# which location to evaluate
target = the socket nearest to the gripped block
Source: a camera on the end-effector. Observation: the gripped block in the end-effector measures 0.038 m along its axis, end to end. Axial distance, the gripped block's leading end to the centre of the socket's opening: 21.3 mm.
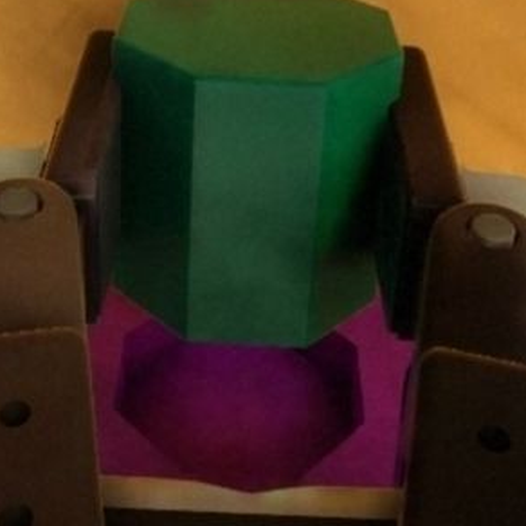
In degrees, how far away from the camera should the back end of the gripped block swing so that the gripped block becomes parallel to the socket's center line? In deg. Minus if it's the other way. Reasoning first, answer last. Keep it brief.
Leading end at [246, 264]
30 mm back along its center line: [257, 77]
If it were straight, that would be at [258, 85]
The difference has a component of 8.7 px away from the camera
At about 3.54 px/mm, that's 8.7 / 3.54 = 2.5 mm
Its back end leans asin(2.5 / 30) = 5° that way, so its leading end points towards the camera
Final answer: -5
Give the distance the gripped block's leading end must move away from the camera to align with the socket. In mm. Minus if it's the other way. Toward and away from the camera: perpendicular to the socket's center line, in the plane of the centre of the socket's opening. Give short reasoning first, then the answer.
Leading end at [246, 264], socket at [241, 375]
Gap along the axis ≈ 21.3 mm
Pushed straight in, it lands at [238, 373]
Its miss has a component of 2.2 px away from the camera
Scale that way ≈ 4.73 px/mm
Offset = 2.2 / 4.73 = 0.5 mm
Final answer: -0.5
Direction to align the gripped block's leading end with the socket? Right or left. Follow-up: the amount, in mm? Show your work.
Leading end at [246, 264], socket at [241, 375]
Gap along the axis ≈ 21.3 mm
Pushed straight in, it lands at [238, 373]
Its miss has a component of 3.1 px left
Scale that way ≈ 6.42 px/mm
Offset = 3.1 / 6.42 = 0.5 mm
Final answer: 0.5 mm right
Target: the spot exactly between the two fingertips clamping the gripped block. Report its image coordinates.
[251, 93]
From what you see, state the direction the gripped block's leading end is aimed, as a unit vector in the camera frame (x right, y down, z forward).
[-0.04, 0.93, 0.36]
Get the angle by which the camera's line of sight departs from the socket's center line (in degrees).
45
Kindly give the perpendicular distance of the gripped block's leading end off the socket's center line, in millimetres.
0.7
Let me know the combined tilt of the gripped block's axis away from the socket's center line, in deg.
5
